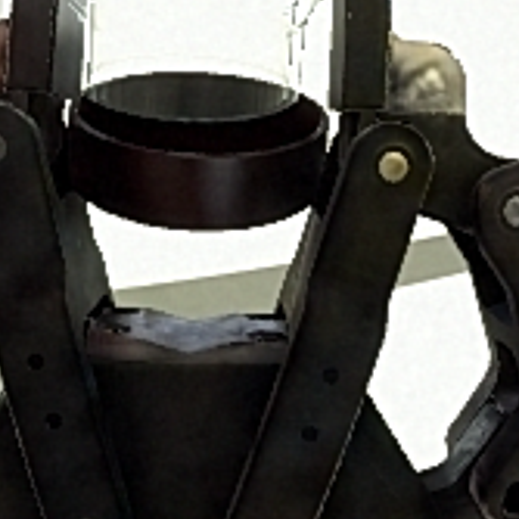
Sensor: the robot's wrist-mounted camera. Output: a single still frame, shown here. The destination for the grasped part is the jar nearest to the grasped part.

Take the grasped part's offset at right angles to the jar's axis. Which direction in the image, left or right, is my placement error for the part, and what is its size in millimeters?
Right, 2.1 mm

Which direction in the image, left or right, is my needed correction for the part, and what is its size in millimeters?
Left, 2.1 mm

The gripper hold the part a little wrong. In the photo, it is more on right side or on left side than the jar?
Right side

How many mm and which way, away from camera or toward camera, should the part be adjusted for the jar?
5.4 mm away from the camera.

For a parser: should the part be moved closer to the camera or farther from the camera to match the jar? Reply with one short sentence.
It should be moved farther from the camera.
